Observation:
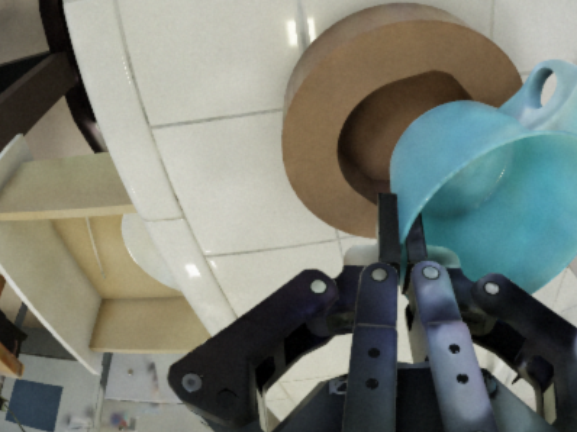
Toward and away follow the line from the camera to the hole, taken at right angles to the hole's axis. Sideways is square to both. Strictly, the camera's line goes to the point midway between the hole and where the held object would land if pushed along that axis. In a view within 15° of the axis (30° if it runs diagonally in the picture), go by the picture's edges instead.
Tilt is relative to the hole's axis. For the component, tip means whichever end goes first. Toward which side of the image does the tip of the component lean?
Left
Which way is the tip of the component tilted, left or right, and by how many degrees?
Left, 4 degrees
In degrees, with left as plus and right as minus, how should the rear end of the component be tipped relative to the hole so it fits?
+4°
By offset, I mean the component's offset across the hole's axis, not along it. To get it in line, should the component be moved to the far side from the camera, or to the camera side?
To the camera side, 8 mm.
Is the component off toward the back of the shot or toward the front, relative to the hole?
Toward the back
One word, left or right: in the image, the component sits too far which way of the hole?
right
